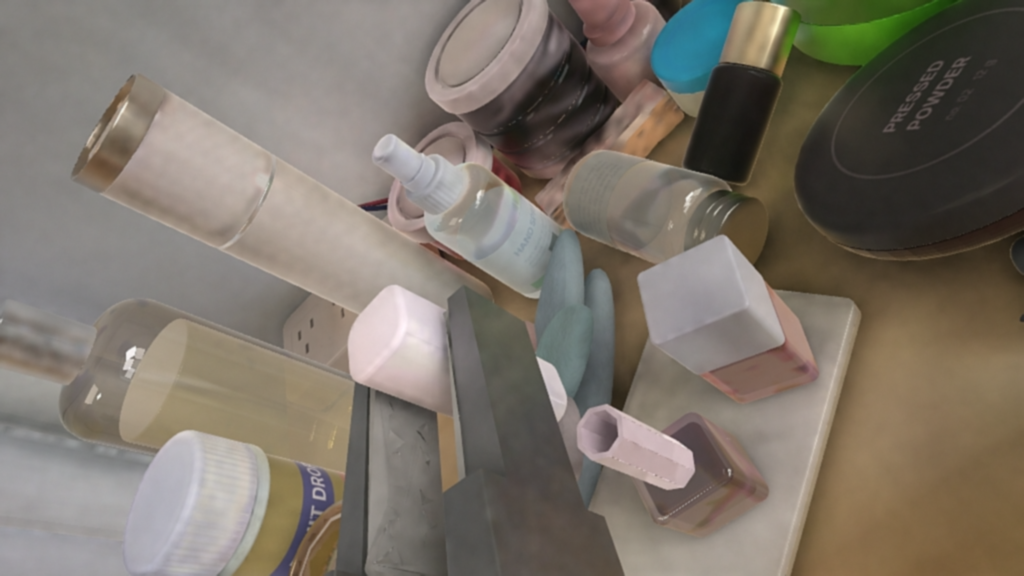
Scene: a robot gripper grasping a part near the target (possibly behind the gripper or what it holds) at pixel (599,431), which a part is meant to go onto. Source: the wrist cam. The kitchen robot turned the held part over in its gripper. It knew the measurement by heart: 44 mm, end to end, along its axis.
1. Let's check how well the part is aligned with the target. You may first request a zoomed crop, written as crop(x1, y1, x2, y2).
crop(300, 196, 680, 576)
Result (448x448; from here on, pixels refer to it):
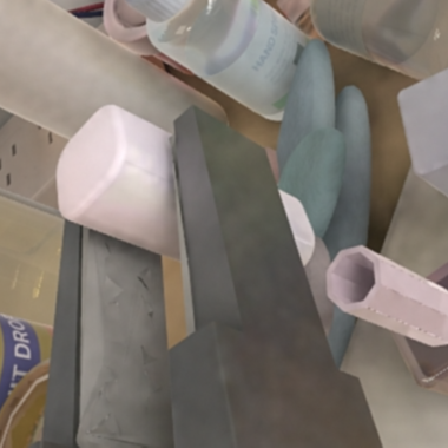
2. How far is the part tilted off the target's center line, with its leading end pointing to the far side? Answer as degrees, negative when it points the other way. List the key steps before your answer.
Leading end at (278,244)
30 mm back along its center line: (154,189)
If it were straight, that would be at (162,191)
The difference has a component of 9.0 px to the far side
At about 3.81 px/mm, that's 9.0 / 3.81 = 2.4 mm
Its back end leans asin(2.4 / 30) = 5° that way, so its leading end points to the near side
=> -5
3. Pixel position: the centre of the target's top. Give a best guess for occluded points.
(352,278)
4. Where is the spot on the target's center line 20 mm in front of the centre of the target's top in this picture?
(296,252)
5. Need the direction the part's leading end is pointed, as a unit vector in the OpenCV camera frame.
[0.69, 0.41, 0.59]
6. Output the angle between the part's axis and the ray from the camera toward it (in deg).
46
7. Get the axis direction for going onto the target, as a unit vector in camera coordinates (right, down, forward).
[0.64, 0.40, 0.65]
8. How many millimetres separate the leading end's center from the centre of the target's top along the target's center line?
26.6 mm
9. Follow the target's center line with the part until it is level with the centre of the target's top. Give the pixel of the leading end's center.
(355,279)
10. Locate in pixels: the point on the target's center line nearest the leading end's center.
(275,243)
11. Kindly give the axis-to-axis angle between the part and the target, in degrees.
5
